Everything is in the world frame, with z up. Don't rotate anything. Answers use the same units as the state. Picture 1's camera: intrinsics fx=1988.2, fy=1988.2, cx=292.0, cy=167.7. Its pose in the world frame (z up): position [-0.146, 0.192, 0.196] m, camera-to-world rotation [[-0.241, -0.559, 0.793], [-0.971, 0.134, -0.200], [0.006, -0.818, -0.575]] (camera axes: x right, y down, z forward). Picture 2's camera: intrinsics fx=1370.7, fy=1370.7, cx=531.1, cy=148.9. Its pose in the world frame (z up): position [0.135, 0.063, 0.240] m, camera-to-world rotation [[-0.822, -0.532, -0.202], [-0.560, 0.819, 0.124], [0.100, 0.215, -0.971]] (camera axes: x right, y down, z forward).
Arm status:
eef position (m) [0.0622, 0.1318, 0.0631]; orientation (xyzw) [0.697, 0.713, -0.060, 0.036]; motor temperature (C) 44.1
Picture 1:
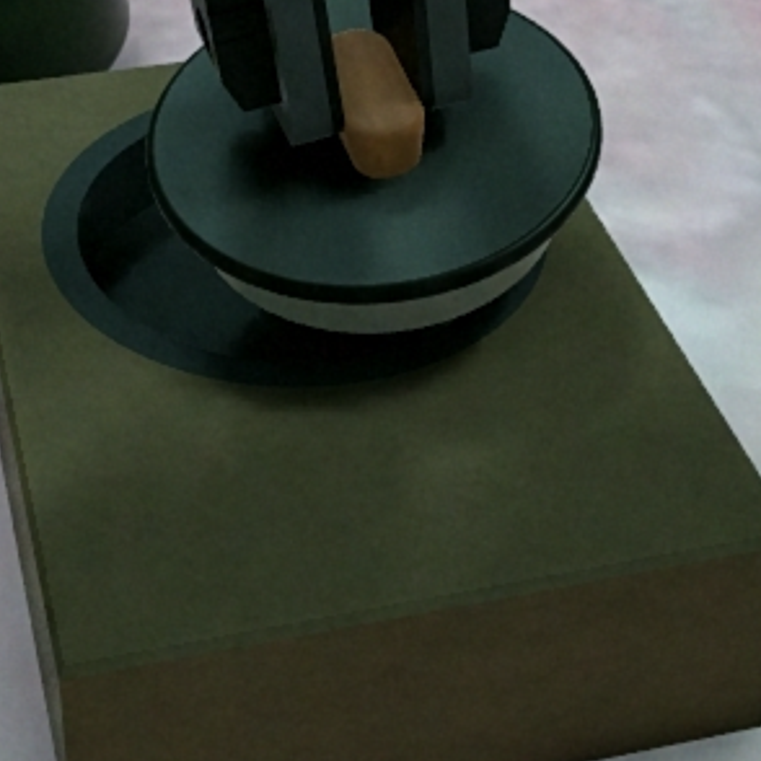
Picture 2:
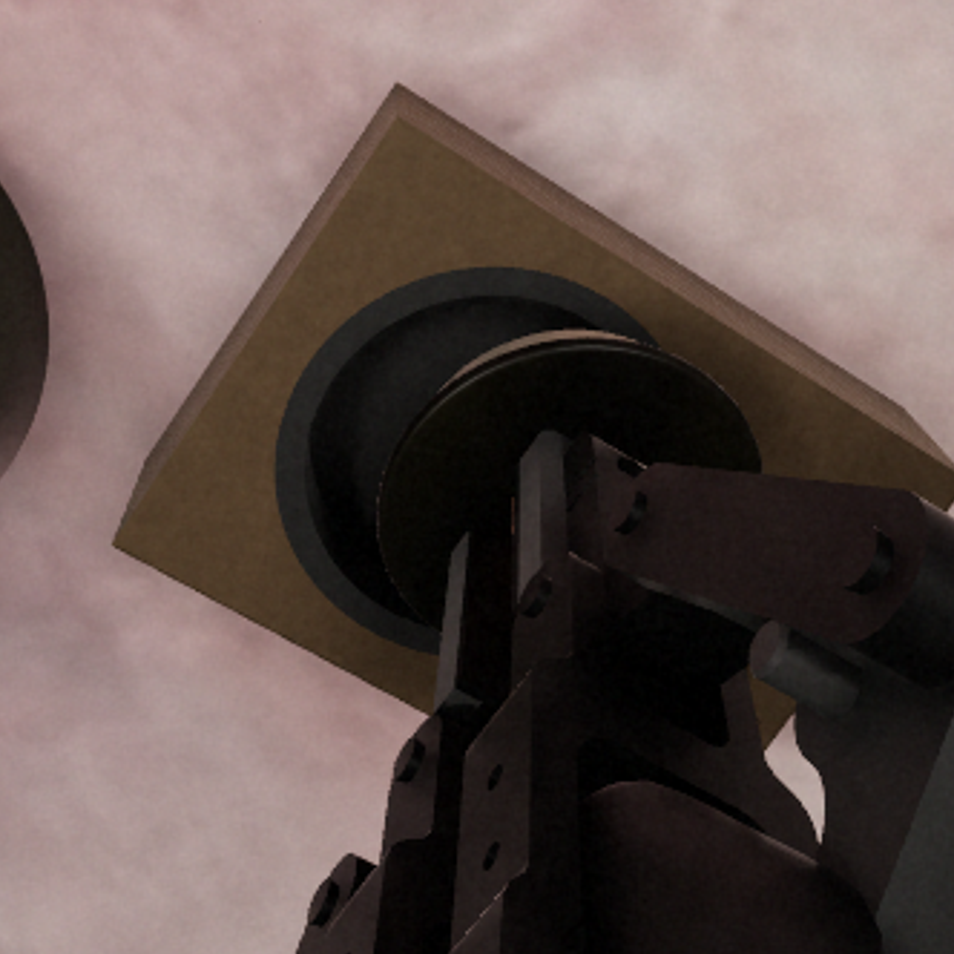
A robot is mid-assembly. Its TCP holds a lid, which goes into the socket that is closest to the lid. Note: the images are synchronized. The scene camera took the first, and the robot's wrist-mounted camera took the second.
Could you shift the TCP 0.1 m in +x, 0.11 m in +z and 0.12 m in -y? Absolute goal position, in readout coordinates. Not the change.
[0.1622, 0.0118, 0.1731]
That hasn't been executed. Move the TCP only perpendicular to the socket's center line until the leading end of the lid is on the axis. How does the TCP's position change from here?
[0.0069, 0.0097, 0.0000]
